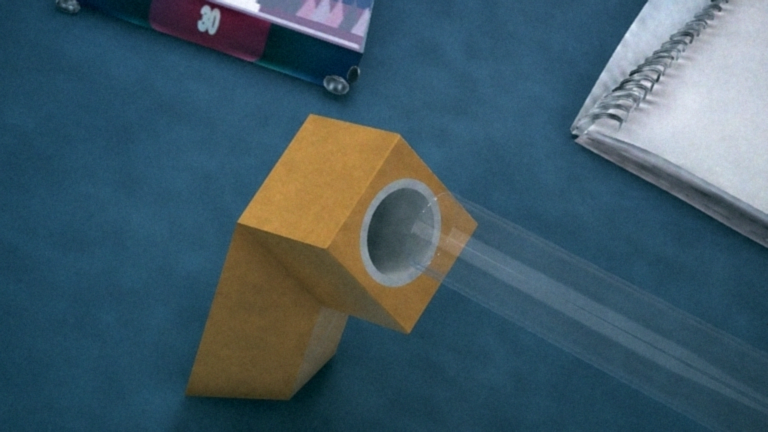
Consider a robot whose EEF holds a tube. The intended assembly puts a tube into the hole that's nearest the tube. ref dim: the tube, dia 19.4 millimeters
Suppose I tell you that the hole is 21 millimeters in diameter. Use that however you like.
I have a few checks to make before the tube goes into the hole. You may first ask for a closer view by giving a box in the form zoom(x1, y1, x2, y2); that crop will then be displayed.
zoom(280, 20, 660, 400)
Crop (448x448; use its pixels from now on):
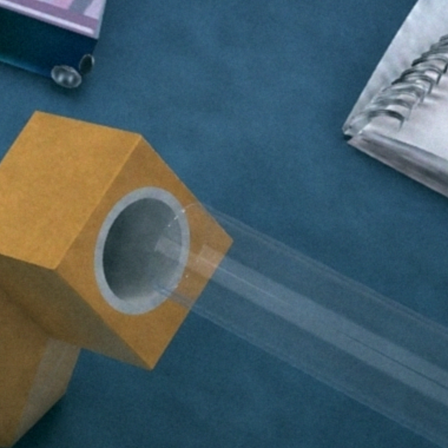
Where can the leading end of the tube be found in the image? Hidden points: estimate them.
(178, 246)
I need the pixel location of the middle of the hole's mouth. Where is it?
(142, 250)
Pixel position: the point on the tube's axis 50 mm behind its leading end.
(393, 360)
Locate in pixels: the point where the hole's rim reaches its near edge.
(105, 240)
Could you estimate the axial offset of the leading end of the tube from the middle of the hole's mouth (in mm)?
5.8 mm
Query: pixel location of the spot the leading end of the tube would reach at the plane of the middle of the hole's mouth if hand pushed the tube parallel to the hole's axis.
(158, 240)
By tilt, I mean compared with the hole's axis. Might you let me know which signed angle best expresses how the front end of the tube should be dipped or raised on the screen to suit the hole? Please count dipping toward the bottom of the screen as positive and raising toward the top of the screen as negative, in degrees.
+11.1°
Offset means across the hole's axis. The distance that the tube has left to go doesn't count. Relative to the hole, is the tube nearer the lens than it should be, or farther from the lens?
Farther
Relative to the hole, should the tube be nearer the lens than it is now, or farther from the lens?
Nearer
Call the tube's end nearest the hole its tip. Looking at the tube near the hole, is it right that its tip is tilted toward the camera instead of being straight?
Yes
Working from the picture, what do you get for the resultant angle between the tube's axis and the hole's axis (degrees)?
20.2°
